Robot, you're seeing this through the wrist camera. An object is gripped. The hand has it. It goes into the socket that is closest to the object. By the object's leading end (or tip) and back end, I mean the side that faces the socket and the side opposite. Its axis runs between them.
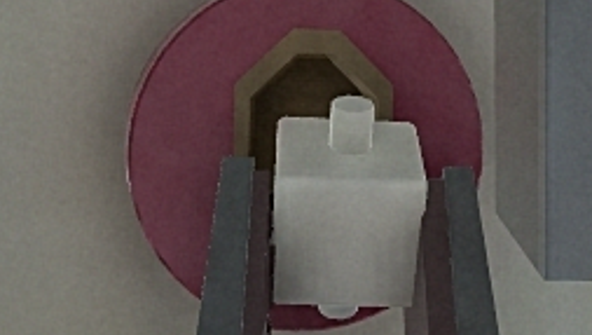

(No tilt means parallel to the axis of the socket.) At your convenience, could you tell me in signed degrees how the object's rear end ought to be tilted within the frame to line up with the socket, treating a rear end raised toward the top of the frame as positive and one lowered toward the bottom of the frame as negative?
+18°
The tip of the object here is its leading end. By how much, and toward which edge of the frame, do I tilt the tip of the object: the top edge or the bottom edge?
18° toward the bottom edge
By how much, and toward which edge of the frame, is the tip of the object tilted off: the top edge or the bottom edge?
18° toward the top edge
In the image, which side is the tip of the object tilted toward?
Right
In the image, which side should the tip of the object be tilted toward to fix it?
Left
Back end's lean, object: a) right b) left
b
